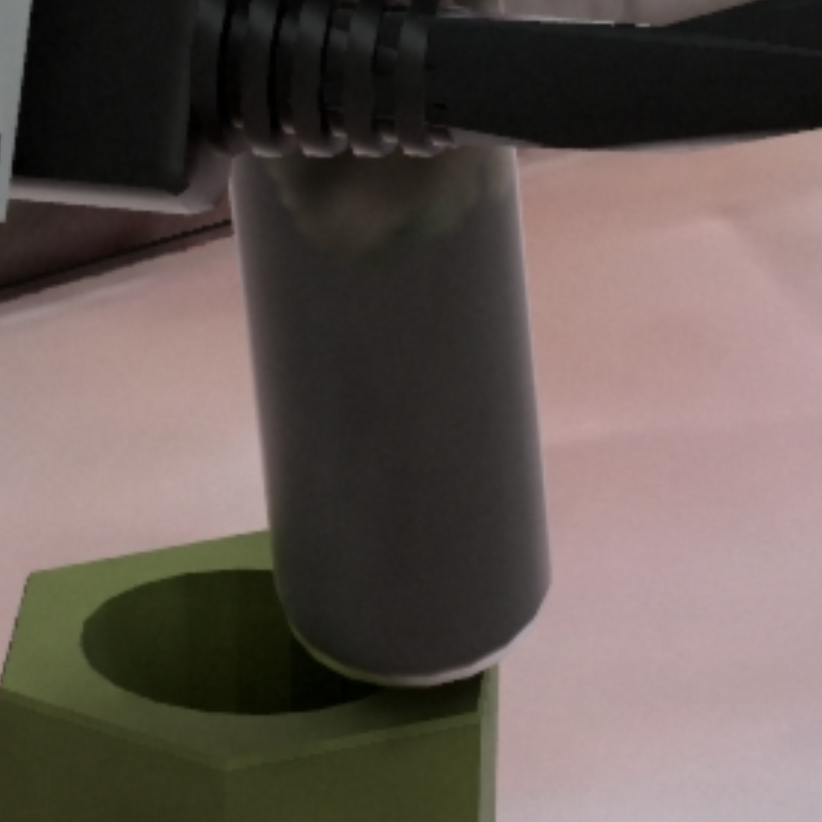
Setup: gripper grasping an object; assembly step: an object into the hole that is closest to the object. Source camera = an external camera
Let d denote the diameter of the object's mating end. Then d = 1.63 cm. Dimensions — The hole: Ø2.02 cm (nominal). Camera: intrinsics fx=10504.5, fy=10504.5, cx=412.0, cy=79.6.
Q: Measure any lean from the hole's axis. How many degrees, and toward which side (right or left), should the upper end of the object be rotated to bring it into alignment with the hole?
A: 5° to the right
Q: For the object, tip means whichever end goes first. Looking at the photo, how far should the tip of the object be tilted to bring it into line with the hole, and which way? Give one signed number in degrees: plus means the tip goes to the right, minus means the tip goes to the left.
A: -5°
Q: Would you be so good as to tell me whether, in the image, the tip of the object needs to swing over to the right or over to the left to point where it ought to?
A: It needs to swing 5° over to the left.
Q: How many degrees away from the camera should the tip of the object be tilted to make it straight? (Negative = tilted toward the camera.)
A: -20°
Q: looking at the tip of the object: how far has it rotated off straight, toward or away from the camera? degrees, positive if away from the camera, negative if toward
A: +20°
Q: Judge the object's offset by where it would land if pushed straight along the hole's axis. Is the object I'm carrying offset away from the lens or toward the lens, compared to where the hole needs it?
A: It's offset toward the lens.
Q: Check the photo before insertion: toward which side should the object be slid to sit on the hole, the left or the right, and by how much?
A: The left, 9.7 mm
